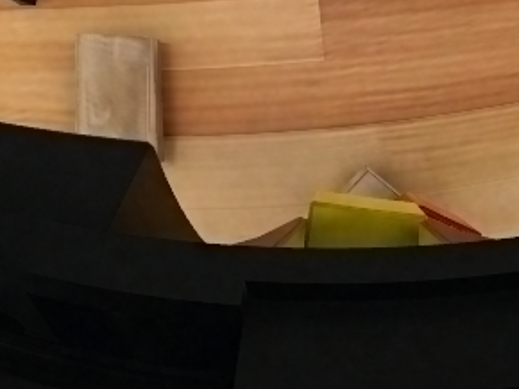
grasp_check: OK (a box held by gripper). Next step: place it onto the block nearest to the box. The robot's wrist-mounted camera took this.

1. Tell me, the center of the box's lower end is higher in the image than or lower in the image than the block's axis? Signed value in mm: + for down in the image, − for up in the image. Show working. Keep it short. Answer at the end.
Leading end at [360, 244], block at [421, 272]
Gap along the axis ≈ 3.6 mm
Pushed straight on, it lands at [360, 242]
Its miss has a component of 31.1 px up in the image
Scale that way ≈ 3.13 px/mm
Offset = 31.1 / 3.13 = 9.9 mm
Final answer: -9.9
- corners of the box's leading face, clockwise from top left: [318, 189], [417, 202], [402, 296], [303, 284]
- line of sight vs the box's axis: 11°
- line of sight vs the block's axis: 15°
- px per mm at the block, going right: 3.4
